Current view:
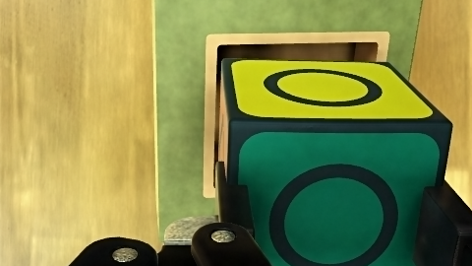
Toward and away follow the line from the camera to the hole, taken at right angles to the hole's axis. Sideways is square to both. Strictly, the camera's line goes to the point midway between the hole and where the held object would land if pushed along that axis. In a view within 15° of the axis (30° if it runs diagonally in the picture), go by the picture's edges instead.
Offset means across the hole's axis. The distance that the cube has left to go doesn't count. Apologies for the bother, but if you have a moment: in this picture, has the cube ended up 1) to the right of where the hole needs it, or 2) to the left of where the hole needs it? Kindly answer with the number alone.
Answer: 2
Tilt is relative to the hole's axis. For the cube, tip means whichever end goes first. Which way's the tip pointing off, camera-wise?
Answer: Away from the camera.
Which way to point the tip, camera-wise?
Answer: Toward the camera.
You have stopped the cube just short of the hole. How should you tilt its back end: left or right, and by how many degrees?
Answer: Right, 3°
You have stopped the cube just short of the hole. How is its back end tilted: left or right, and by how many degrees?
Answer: Left, 3°
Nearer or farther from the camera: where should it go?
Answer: farther
